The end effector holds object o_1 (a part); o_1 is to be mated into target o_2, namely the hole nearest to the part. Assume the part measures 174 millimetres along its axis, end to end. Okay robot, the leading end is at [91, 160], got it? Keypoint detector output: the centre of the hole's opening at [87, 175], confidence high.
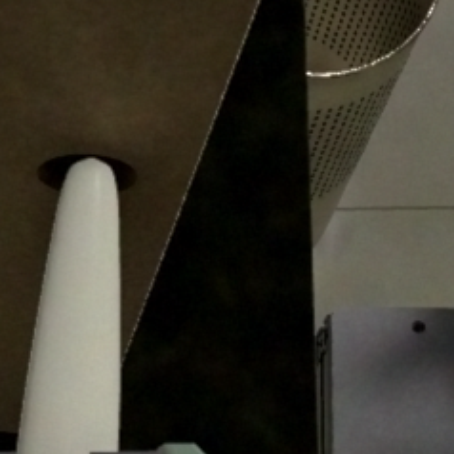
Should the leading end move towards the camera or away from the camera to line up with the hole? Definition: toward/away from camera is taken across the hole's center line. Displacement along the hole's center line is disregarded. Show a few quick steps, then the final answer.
Leading end at [91, 160], hole at [87, 175]
Gap along the axis ≈ 2.0 mm
Pushed straight in, it lands at [93, 147]
Its miss has a component of 28.5 px towards the camera
Scale that way ≈ 5.03 px/mm
Offset = 28.5 / 5.03 = 5.7 mm
Answer: away
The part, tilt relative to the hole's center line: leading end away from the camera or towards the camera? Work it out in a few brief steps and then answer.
If it were straight, the part would be seen about 53° from end-on
It's seen about 49° from end-on
Its rear end leans 53 - 49 = 4° towards the camera, so its leading end points away from the camera
Answer: away
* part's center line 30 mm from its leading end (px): [74, 365]
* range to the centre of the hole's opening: 14.4 cm
